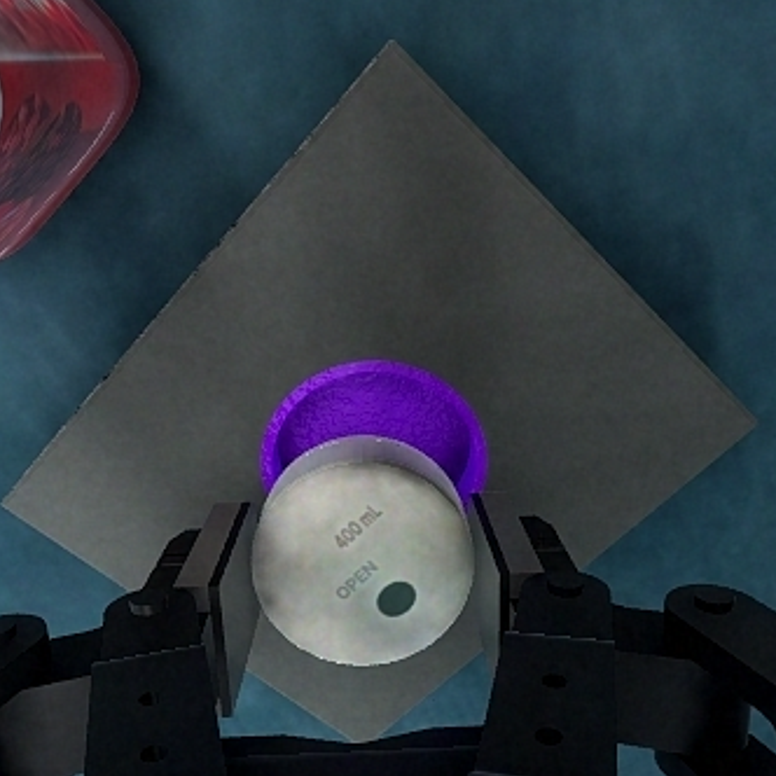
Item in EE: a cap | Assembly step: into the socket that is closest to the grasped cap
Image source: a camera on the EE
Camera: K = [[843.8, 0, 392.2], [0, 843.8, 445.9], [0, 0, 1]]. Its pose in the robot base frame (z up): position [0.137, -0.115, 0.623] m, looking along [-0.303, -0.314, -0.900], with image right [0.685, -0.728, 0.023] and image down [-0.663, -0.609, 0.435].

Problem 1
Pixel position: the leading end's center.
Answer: (363, 532)
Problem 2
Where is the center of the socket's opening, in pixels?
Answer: (374, 467)
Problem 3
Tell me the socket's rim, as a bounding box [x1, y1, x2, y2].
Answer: [272, 371, 475, 553]
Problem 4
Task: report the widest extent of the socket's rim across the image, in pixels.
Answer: 204 px
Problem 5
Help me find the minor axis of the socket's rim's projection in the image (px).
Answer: 180 px
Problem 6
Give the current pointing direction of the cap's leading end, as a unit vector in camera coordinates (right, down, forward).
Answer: [-0.03, -0.28, 0.96]
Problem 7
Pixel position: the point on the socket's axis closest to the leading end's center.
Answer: (374, 499)
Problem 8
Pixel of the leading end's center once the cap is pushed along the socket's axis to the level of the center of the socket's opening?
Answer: (364, 498)
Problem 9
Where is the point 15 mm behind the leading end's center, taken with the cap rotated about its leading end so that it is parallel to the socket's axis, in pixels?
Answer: (363, 575)
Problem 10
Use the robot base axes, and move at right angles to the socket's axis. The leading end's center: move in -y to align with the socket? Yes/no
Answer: no
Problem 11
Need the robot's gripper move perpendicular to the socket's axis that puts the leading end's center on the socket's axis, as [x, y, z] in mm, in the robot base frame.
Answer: [7.0, 3.5, 0.0]
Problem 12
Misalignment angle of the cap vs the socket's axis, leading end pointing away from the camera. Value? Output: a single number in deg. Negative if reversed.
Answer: 10
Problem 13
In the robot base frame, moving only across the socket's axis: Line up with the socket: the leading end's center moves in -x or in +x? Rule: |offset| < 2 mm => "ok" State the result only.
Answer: +x
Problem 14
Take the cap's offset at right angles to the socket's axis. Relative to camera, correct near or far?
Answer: Near
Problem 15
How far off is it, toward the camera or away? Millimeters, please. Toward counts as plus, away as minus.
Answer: -7 mm
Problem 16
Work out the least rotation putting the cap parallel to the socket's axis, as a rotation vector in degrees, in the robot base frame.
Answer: [6, -7, 0]
